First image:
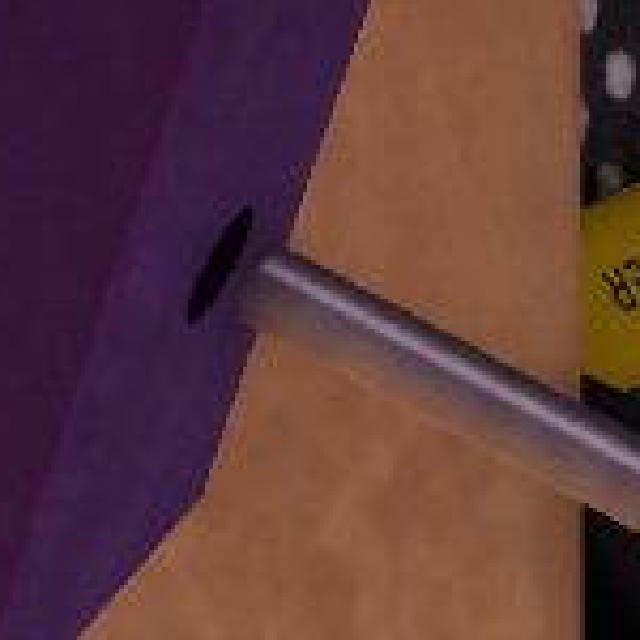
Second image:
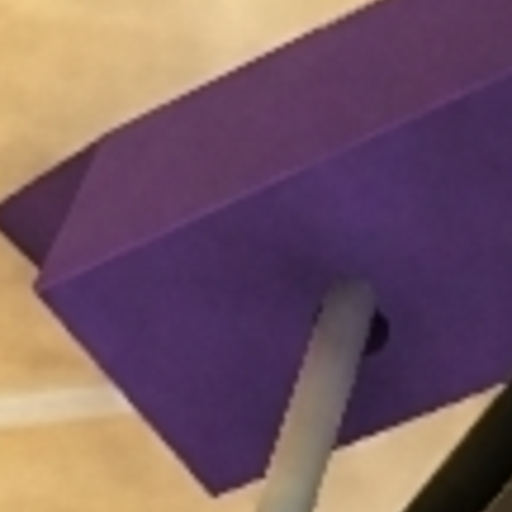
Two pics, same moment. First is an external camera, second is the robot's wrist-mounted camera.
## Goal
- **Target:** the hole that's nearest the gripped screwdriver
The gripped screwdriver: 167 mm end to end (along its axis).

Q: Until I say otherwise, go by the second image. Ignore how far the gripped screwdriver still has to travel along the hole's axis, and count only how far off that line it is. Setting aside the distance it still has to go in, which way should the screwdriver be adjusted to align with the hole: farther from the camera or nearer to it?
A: Farther
